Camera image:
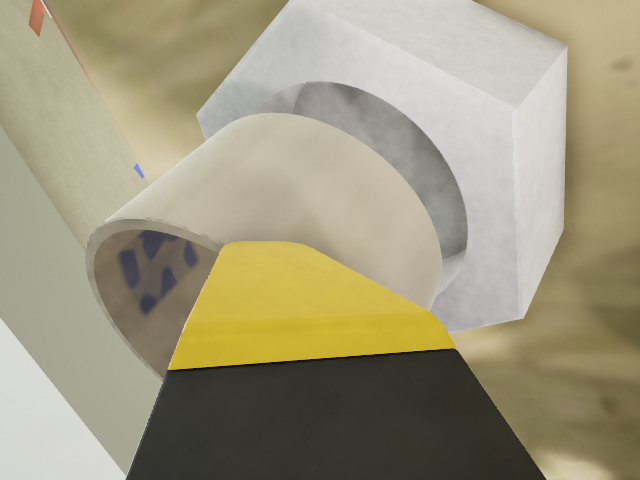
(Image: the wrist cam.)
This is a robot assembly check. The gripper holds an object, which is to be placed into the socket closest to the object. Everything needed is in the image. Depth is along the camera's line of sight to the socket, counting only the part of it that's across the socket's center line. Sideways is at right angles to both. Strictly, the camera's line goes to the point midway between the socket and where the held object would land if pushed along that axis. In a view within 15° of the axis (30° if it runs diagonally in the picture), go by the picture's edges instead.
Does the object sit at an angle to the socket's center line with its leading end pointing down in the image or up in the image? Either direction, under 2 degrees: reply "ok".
Up

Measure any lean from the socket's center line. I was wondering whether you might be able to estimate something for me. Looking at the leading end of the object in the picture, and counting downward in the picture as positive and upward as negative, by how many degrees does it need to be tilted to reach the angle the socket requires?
+6°

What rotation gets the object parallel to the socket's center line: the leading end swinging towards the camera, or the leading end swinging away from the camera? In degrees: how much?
Towards, 1 degree

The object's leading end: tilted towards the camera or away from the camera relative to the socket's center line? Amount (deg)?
Away, 1 degree

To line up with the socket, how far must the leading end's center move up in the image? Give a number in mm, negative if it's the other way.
-0.4

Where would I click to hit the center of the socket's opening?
x=343, y=207

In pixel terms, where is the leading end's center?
x=310, y=237

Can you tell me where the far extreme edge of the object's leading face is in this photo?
x=258, y=288

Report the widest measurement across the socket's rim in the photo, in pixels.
259 px

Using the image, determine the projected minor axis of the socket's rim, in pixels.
184 px

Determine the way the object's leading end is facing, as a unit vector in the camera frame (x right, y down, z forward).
[0.46, -0.60, 0.65]

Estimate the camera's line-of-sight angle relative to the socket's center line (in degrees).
46 degrees

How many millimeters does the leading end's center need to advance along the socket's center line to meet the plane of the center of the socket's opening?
19.1 mm

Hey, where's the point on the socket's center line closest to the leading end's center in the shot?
x=311, y=238

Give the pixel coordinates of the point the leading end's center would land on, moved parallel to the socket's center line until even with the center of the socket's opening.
x=342, y=206
